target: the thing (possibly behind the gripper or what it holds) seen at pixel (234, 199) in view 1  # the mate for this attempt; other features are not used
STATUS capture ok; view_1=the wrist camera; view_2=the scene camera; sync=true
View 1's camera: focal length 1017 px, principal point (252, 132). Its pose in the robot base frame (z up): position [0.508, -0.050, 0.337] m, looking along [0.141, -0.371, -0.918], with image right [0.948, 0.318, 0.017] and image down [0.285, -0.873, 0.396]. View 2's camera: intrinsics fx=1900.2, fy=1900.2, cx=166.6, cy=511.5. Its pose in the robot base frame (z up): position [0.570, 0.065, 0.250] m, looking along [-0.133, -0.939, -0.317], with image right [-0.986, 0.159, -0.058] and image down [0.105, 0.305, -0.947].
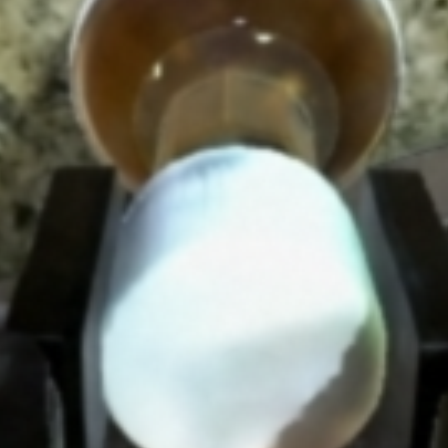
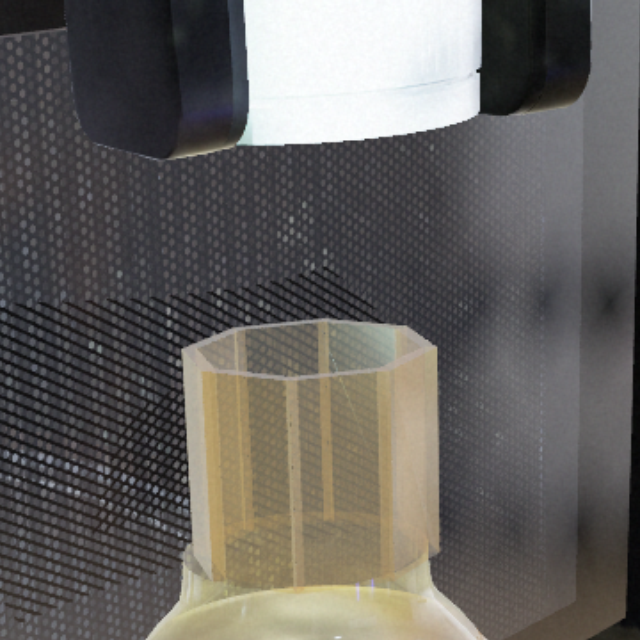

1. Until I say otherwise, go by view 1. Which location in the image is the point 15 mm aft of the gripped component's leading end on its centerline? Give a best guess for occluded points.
(240, 328)

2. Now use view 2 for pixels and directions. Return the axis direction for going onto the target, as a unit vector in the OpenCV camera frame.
[0.06, 0.95, 0.32]

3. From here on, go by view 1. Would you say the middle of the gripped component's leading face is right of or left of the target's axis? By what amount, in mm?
0.4 mm right

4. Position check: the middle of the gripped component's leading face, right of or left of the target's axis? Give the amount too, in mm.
0.4 mm right

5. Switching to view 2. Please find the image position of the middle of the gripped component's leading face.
(314, 119)

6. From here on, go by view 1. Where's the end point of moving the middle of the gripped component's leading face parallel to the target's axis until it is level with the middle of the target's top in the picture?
(236, 179)

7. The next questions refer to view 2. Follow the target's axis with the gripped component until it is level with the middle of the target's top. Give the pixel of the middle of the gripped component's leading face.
(322, 354)

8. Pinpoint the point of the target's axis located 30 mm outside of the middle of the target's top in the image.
(297, 36)

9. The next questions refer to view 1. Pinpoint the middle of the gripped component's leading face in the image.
(237, 259)

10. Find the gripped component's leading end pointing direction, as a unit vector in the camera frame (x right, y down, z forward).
[-0.03, -0.39, 0.92]

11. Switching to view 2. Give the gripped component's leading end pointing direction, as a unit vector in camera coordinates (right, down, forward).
[0.07, 0.94, 0.33]

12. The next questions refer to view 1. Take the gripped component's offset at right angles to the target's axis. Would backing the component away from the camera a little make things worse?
No

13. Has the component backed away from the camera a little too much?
No

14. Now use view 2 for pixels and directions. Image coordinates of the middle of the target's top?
(308, 348)

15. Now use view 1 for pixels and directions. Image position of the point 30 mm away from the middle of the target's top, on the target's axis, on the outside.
(234, 315)

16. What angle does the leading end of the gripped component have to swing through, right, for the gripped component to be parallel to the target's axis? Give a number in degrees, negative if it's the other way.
+1

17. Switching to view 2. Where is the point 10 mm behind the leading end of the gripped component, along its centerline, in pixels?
(310, 9)

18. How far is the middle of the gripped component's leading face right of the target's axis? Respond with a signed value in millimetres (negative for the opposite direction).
+1.4

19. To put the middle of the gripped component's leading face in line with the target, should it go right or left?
Left
